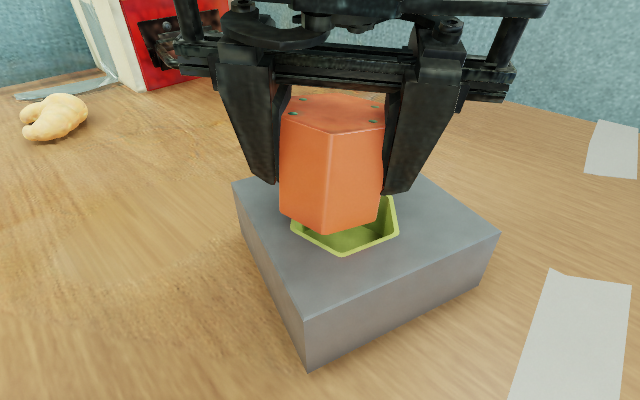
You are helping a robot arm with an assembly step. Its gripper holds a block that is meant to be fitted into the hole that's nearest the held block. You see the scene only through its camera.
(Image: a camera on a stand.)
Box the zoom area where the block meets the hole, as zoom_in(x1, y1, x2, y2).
zoom_in(190, 80, 410, 300)
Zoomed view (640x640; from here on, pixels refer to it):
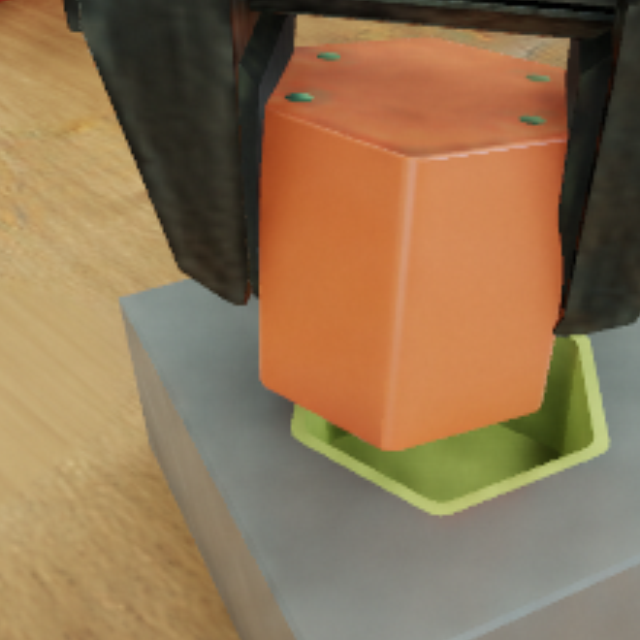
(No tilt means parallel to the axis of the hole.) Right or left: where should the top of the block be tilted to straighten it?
left
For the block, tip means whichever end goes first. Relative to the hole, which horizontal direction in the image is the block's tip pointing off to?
Left
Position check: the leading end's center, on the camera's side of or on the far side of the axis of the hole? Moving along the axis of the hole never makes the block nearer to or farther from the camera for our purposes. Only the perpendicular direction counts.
Far side
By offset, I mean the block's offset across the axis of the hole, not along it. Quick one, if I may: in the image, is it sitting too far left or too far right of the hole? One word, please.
left
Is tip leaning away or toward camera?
toward
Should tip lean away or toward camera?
away
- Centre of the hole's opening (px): [445, 385]
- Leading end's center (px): [400, 354]
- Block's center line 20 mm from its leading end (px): [411, 228]
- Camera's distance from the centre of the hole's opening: 14.1 cm
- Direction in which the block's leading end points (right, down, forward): [-0.06, 0.83, 0.55]
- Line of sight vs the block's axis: 57°
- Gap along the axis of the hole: 4 mm
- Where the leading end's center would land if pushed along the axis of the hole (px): [400, 376]
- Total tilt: 6°
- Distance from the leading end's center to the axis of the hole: 7 mm
